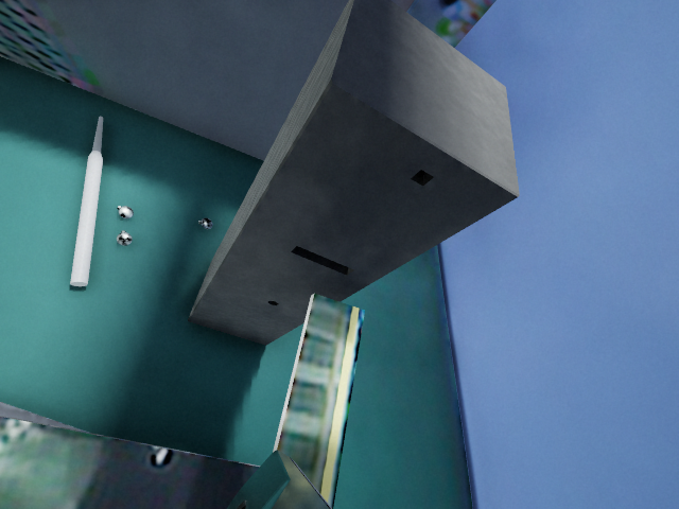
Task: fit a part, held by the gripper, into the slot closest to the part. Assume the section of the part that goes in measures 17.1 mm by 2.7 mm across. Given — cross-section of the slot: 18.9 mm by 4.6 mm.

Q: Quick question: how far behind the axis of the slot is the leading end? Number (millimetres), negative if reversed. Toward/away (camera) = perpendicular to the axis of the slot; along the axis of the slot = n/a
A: 8.3
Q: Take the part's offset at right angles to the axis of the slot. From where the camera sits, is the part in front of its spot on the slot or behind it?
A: behind
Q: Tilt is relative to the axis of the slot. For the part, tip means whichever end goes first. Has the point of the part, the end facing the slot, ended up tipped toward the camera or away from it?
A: Toward the camera
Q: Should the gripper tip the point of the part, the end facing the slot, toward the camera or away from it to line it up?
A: Away from it
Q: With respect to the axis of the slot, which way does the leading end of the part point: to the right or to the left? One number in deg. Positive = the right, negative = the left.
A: 1
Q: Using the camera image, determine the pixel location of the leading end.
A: (338, 302)
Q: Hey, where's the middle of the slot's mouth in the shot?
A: (323, 261)
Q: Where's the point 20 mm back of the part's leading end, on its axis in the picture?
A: (325, 370)
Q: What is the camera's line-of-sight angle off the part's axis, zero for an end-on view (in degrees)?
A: 70
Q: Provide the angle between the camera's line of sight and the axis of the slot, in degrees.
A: 61
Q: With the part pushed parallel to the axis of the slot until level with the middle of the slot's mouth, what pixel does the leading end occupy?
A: (342, 278)
